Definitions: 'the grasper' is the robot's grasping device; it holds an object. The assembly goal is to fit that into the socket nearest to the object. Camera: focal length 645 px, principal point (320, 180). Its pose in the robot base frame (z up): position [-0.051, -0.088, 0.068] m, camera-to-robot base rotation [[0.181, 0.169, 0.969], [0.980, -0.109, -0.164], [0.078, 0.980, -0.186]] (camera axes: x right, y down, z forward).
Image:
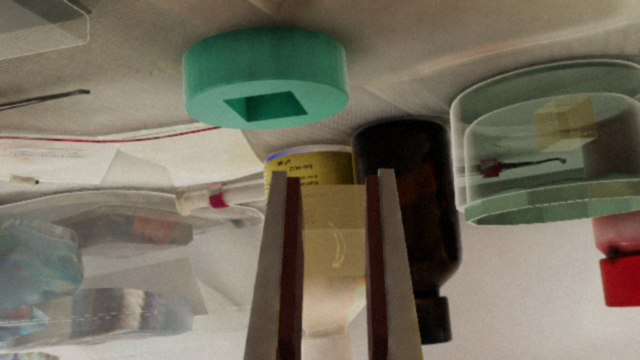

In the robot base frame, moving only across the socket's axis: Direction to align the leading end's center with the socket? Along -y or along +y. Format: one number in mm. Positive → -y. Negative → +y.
+16.4

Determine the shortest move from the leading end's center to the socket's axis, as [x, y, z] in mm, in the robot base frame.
[2.0, -16.4, 0.0]

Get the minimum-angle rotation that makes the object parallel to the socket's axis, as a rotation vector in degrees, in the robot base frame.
[1, 30, 0]

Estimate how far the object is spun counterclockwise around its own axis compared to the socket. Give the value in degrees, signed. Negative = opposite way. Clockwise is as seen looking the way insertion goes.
-11

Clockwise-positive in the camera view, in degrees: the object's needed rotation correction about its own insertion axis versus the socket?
-11°

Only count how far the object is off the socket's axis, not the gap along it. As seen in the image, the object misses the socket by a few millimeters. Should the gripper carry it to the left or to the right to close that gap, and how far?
To the left, 15.7 mm

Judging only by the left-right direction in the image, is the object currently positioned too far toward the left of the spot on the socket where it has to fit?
No

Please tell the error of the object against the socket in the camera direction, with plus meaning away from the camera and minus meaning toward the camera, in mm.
-5.2 mm

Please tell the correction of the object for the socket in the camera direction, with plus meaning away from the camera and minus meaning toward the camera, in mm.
+5.2 mm

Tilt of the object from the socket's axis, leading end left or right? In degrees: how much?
right, 5°

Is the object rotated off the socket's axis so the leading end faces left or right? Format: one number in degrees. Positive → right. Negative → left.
+5

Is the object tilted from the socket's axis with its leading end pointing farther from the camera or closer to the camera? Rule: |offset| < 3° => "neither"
farther

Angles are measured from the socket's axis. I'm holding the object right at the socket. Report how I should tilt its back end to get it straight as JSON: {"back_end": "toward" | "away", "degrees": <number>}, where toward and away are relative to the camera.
{"back_end": "away", "degrees": 29}

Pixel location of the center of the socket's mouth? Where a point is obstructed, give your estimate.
(267, 107)

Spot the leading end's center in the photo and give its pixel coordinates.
(333, 209)

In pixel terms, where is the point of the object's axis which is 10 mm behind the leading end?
(333, 240)

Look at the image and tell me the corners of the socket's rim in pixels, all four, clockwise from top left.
(222, 100), (291, 90), (308, 114), (247, 122)

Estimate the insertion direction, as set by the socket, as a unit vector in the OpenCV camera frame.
[-0.08, -0.98, 0.19]

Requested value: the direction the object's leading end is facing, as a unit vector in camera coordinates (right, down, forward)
[0.00, -0.76, 0.65]

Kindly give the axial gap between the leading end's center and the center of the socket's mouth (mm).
30.5 mm

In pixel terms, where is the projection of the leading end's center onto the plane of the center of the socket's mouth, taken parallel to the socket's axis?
(324, 97)

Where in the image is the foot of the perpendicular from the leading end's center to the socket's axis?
(274, 216)

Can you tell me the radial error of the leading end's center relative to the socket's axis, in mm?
16.5 mm
